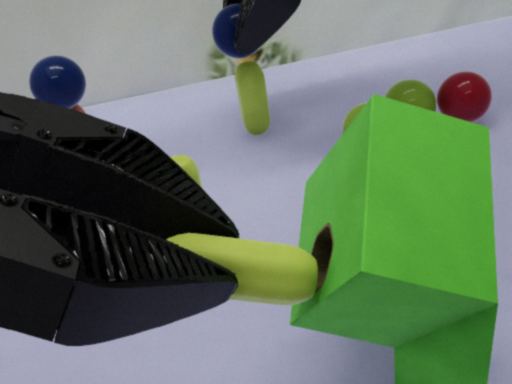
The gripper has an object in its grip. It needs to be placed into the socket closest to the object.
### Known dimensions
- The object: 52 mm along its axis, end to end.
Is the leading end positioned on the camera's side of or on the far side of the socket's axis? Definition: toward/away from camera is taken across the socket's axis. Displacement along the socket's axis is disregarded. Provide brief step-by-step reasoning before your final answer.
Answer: Leading end at [313, 278], socket at [319, 258]
Gap along the axis ≈ 1.7 mm
Pushed straight in, it lands at [318, 279]
Its miss has a component of 3.1 px towards the camera
Scale that way ≈ 0.87 px/mm
Offset = 3.1 / 0.87 = 3.6 mm
Answer: camera's side
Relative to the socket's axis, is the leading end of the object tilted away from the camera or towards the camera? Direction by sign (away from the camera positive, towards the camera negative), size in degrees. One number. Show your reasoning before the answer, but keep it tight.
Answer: Leading end at [313, 278]
20 mm back along its center line: [256, 271]
If it were straight, that would be at [258, 265]
The difference has a component of 1.0 px away from the camera
At about 0.6 px/mm, that's 1.0 / 0.6 = 1.7 mm
Its rear end leans asin(1.7 / 20) = 5° that way, so its leading end points towards the camera
Answer: -5
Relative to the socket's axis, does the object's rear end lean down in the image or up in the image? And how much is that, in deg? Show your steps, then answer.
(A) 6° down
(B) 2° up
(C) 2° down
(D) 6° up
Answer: Leading end at [313, 278]
20 mm back along its center line: [256, 271]
If it were straight, that would be at [258, 265]
The difference has a component of 6.4 px down in the image
At about 2.98 px/mm, that's 6.4 / 2.98 = 2.1 mm
Its rear end leans asin(2.1 / 20) = 6° that way, so its leading end points up in the image
Answer: A
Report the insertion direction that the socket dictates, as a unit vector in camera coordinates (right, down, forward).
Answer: [0.96, 0.24, 0.17]
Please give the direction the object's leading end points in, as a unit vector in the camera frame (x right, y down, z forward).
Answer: [0.99, 0.13, 0.10]
